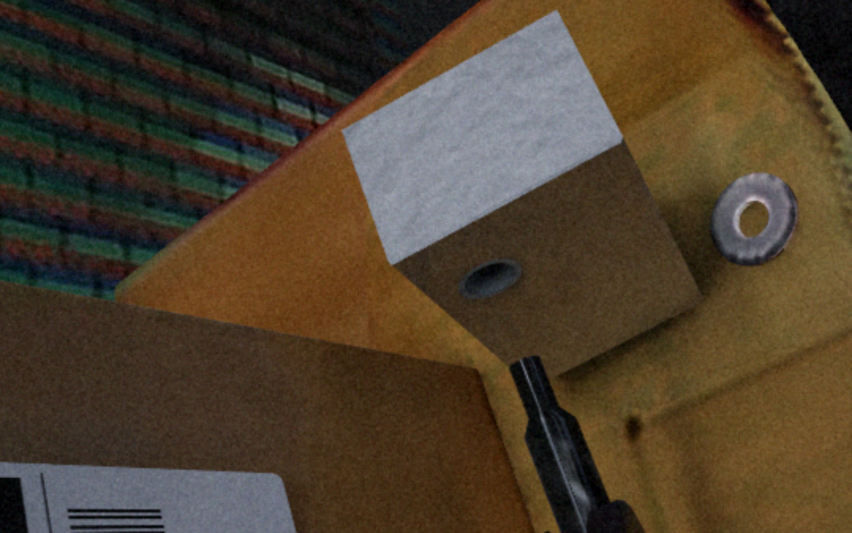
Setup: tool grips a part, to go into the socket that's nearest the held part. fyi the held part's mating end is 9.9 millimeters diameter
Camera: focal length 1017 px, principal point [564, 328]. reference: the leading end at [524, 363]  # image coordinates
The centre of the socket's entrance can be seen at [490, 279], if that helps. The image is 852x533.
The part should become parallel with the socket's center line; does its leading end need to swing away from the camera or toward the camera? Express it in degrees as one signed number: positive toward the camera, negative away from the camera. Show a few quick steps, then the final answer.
Leading end at [524, 363]
30 mm back along its center line: [585, 518]
If it were straight, that would be at [585, 512]
The difference has a component of 7.5 px away from the camera
At about 1.65 px/mm, that's 7.5 / 1.65 = 4.5 mm
Its back end leans asin(4.5 / 30) = 9° that way, so its leading end points toward the camera
Answer: -9
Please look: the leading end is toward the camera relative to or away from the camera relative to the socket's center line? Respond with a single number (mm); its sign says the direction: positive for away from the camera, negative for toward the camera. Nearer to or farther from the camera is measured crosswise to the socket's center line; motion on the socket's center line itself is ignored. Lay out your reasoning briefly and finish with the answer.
Leading end at [524, 363], socket at [490, 279]
Gap along the axis ≈ 23.3 mm
Pushed straight in, it lands at [482, 260]
Its miss has a component of 20.4 px toward the camera
Scale that way ≈ 2.64 px/mm
Offset = 20.4 / 2.64 = 7.7 mm
Answer: -7.7
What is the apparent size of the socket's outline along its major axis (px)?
54 px
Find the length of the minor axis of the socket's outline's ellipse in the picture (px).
27 px
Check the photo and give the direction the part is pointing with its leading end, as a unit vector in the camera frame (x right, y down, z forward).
[-0.36, -0.88, 0.30]
